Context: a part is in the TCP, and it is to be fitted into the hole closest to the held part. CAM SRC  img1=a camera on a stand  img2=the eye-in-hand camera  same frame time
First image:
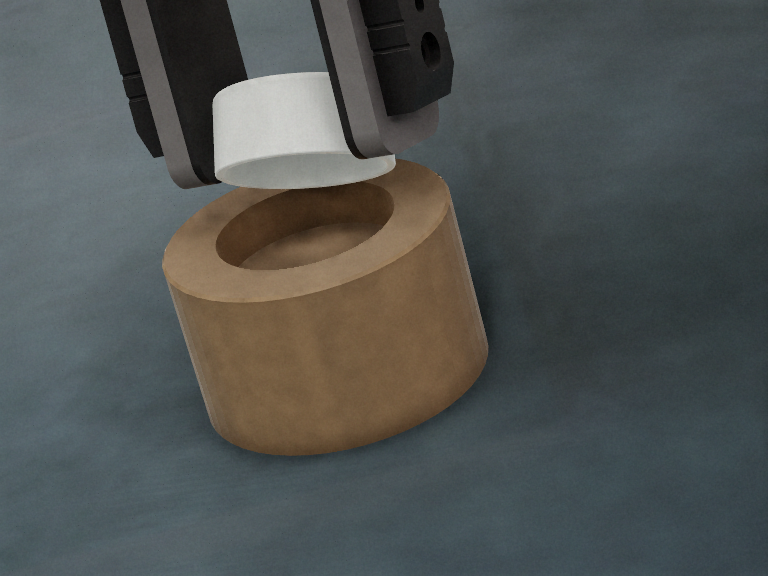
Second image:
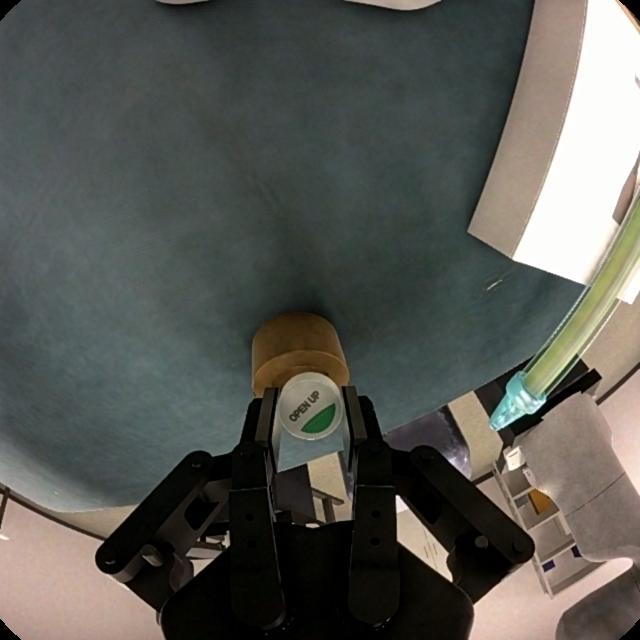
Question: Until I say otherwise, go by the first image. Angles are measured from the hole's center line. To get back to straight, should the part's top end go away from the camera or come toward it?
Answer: Toward
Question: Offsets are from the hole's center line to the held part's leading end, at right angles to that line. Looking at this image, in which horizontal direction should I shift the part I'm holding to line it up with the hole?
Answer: To the left.
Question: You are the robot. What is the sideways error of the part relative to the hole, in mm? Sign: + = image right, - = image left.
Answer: +3 mm
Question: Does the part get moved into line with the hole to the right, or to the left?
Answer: left
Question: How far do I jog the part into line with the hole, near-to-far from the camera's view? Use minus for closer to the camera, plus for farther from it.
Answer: +2 mm
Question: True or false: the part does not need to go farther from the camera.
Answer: False
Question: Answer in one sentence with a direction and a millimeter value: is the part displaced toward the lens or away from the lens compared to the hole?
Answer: It is displaced 2 mm toward the lens.
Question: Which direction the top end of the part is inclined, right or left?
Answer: It is inclined to the right.
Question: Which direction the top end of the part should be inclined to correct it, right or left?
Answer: It should be inclined to the left.
